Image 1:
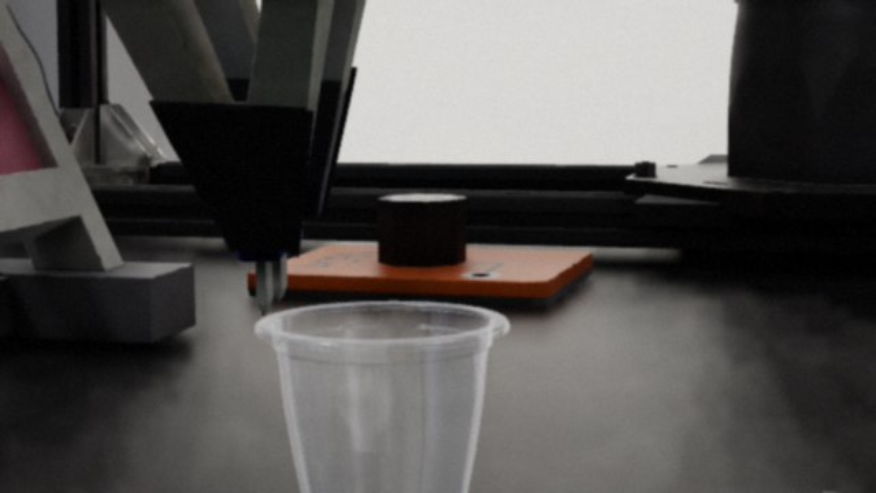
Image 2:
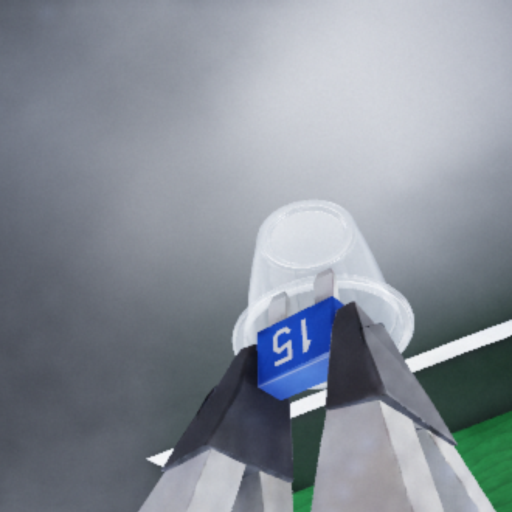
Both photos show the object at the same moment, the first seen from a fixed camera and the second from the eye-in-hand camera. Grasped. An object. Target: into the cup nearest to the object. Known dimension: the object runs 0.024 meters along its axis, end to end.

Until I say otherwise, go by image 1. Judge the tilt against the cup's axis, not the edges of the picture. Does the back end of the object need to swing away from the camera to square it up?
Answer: Yes
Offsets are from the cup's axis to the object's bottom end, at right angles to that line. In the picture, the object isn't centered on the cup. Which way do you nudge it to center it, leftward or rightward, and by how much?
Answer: Rightward, 19 mm
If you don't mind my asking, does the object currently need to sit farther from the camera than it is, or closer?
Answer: closer
